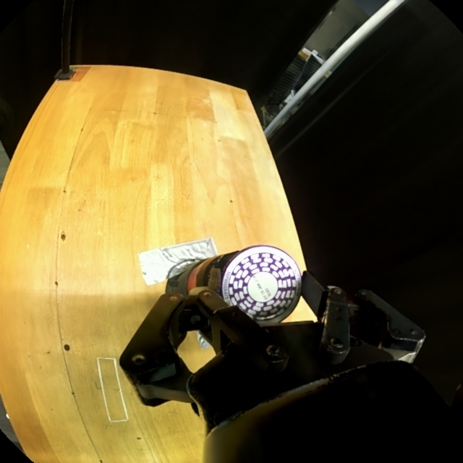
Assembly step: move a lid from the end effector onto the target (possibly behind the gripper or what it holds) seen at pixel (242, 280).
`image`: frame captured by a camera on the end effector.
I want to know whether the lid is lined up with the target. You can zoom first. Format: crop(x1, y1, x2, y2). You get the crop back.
crop(180, 240, 310, 370)
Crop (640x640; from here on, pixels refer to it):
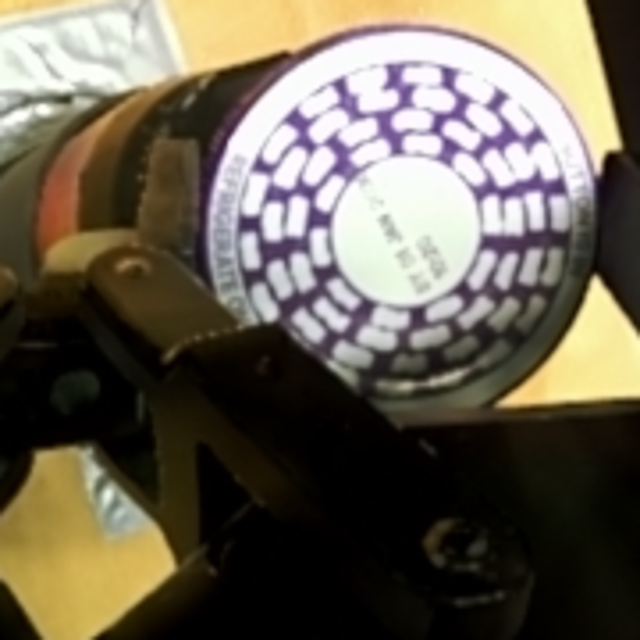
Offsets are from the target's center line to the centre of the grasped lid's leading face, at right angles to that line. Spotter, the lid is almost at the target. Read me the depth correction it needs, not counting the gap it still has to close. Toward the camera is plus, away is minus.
-3.2 mm
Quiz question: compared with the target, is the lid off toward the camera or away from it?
Toward it
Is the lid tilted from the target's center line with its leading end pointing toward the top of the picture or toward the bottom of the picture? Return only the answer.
Up
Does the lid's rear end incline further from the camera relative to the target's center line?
No
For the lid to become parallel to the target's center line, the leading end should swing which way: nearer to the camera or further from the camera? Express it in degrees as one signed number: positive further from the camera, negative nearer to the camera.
-25.2
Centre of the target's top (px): [305, 200]
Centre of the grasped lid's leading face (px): [397, 227]
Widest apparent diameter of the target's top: 309 px
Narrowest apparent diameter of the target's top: 266 px
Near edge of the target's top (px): [164, 237]
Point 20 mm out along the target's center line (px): [359, 182]
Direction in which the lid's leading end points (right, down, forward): [-0.06, 0.15, 0.99]
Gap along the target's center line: 3.24 cm
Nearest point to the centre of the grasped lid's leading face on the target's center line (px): [397, 169]
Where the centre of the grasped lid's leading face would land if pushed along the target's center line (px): [304, 250]
